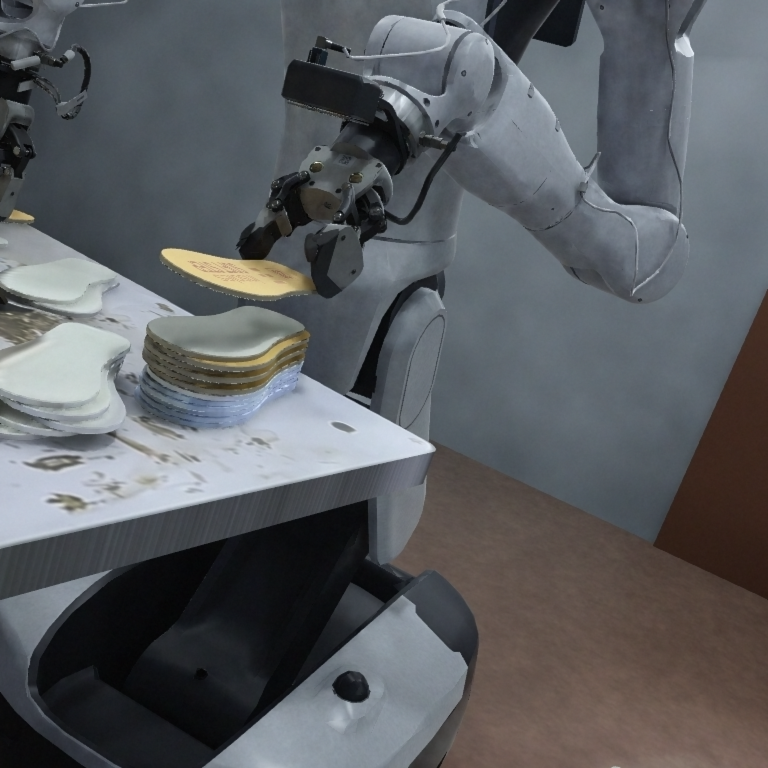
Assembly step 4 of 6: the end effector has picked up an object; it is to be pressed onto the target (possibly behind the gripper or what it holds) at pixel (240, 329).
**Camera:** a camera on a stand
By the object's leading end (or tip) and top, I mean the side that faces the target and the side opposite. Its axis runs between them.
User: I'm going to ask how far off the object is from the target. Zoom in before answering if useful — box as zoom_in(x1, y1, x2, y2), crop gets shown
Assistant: zoom_in(100, 150, 420, 470)
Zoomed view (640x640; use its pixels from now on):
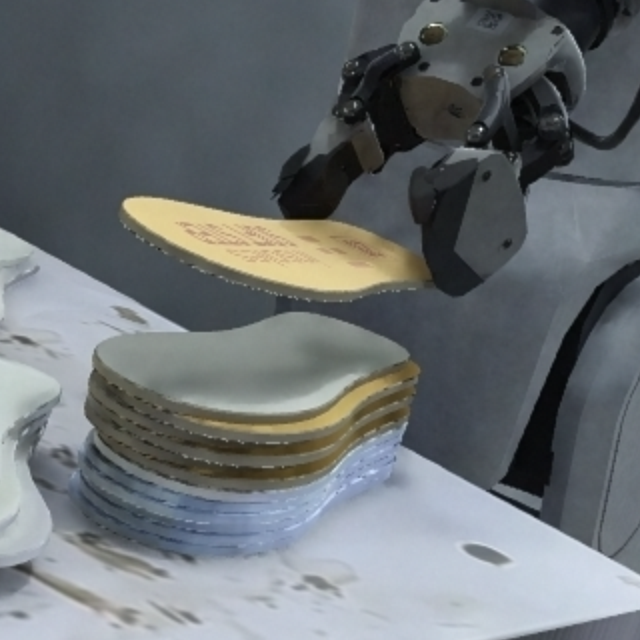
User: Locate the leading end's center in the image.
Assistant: (307, 261)
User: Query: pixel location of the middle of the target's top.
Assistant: (280, 359)
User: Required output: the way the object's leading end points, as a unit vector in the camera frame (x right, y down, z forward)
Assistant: [-0.41, 0.89, 0.22]
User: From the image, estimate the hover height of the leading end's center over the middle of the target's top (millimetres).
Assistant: 39 mm
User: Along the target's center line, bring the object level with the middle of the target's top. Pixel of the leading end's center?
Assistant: (277, 359)
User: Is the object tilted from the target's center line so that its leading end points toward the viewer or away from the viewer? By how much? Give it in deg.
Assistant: toward, 1 deg
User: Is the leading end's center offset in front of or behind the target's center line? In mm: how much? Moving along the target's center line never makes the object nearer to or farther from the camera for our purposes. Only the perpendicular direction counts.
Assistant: Unclear from this view: somewhere between 3 mm in front and 10 mm behind. A closer look or another angle would help.
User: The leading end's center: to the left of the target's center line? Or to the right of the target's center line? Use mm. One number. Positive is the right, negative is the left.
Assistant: -1
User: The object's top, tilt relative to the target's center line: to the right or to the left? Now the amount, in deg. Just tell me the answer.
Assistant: right, 6 deg
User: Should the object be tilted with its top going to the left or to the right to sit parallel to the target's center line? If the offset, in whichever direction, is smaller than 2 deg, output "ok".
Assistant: left
